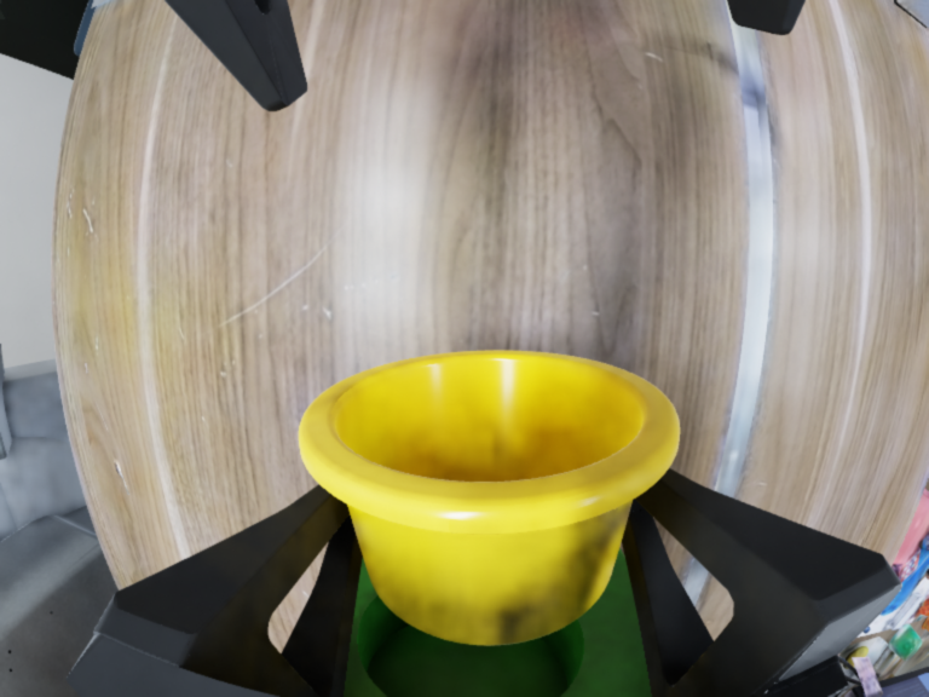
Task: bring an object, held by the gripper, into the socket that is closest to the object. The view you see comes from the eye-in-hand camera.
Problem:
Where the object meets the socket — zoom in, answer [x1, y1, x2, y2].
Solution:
[240, 217, 720, 697]
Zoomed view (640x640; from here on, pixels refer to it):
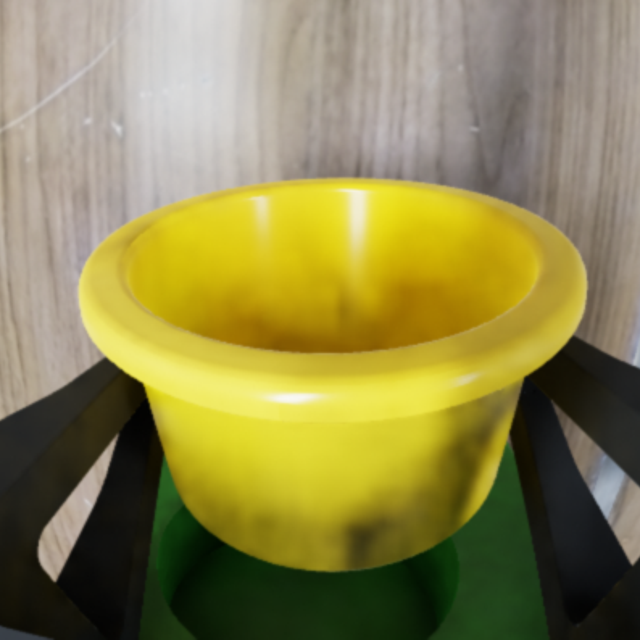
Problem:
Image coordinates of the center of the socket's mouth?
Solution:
[309, 554]
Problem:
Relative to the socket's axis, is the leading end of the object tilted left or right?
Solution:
right
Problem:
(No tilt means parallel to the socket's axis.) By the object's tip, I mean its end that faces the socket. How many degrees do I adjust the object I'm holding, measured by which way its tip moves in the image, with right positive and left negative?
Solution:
-4°
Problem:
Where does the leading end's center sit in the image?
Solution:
[334, 448]
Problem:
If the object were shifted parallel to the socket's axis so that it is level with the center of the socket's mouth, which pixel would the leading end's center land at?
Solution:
[322, 557]
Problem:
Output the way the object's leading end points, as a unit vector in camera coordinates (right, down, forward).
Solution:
[0.04, 0.97, 0.25]
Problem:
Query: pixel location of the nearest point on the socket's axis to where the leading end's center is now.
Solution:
[319, 446]
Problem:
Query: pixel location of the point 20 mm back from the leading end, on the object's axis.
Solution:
[333, 372]
